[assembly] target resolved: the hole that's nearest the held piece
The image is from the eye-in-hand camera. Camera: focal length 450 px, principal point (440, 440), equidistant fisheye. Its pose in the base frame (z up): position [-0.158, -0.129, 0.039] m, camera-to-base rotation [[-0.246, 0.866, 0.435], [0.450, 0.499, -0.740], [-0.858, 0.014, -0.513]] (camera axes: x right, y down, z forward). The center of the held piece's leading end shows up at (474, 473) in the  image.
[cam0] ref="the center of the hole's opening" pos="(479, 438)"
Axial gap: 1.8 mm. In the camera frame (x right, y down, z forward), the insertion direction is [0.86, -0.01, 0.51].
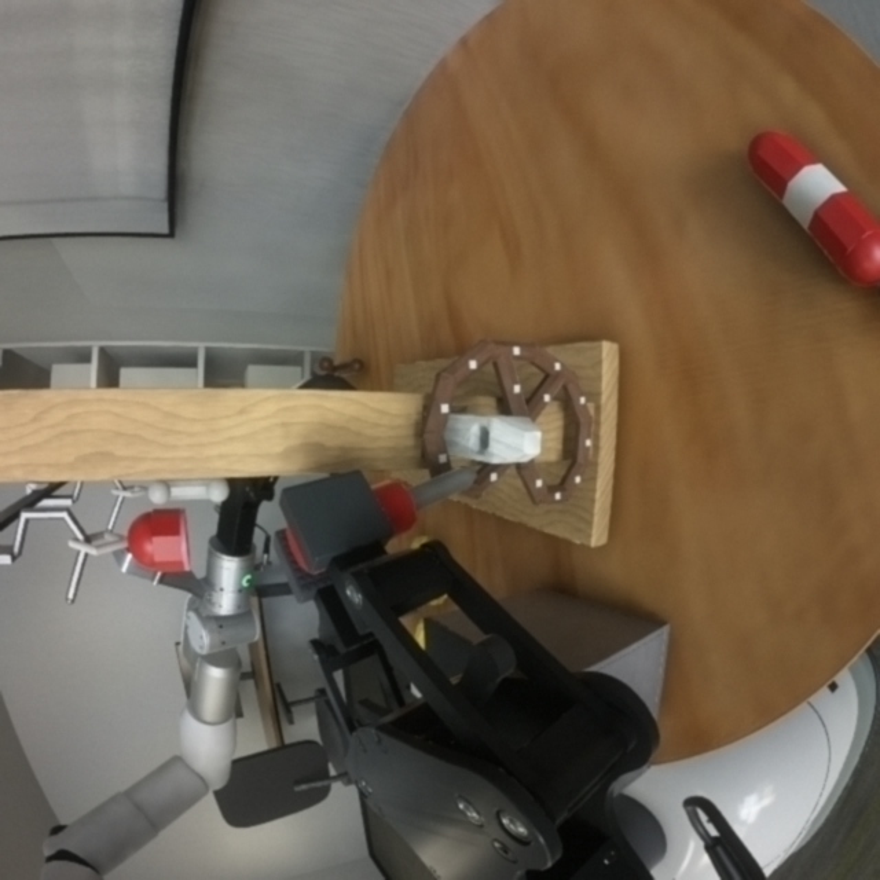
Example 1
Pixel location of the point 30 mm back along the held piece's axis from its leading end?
(390, 509)
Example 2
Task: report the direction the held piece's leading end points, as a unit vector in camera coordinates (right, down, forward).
[0.74, -0.25, 0.63]
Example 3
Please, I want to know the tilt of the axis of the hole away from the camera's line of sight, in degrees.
54 degrees
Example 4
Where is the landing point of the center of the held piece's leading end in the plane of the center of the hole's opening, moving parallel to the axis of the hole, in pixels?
(479, 473)
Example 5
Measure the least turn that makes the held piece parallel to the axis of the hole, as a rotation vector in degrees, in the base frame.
[15, -7, 0]
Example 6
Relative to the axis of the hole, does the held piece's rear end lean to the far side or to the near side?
Near side
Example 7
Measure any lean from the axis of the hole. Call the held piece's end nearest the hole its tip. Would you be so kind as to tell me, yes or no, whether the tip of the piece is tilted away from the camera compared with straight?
Yes
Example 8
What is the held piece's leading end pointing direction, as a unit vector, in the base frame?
[-0.12, -0.26, -0.96]
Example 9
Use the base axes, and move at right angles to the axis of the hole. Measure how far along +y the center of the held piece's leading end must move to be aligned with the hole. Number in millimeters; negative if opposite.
-5
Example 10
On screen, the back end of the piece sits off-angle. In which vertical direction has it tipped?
Down
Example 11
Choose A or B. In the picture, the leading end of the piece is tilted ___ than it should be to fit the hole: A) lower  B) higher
B
